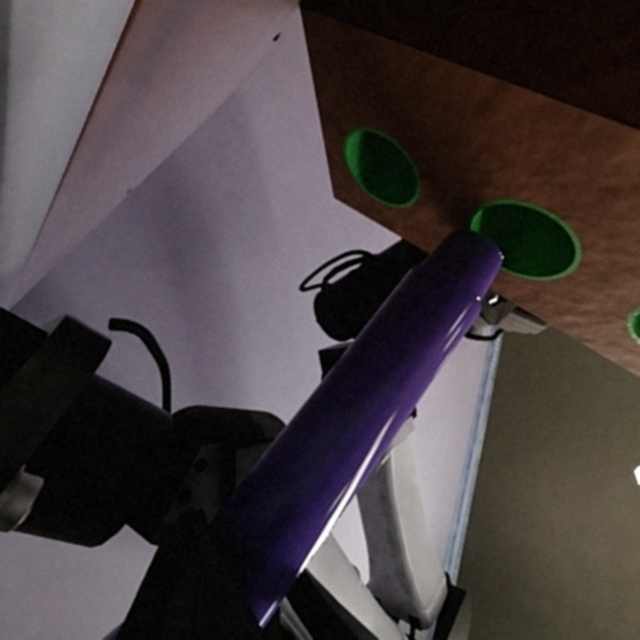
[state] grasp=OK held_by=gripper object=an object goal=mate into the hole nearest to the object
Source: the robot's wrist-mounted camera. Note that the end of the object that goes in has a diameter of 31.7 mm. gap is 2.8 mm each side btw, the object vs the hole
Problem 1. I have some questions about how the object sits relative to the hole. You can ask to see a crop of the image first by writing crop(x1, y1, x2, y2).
crop(270, 160, 640, 530)
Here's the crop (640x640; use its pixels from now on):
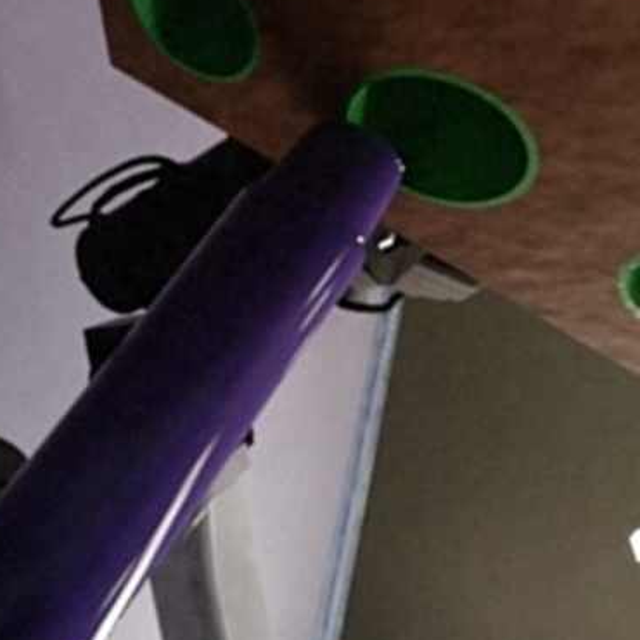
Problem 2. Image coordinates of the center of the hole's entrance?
[429, 143]
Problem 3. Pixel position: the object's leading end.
[353, 154]
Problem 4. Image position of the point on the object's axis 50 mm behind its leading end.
[231, 319]
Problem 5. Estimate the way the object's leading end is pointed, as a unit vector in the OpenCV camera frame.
[0.62, -0.77, 0.16]
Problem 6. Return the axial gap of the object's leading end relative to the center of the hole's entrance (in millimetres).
5 mm
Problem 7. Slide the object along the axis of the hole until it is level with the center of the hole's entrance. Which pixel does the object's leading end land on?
[365, 139]
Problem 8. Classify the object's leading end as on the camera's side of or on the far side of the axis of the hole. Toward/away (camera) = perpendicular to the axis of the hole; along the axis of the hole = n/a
Far side
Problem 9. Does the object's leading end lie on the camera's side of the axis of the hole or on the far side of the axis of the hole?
Far side
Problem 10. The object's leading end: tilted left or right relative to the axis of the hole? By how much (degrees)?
Left, 1 degree
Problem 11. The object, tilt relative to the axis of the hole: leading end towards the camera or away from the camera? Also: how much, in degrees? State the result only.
Away, 1 degree
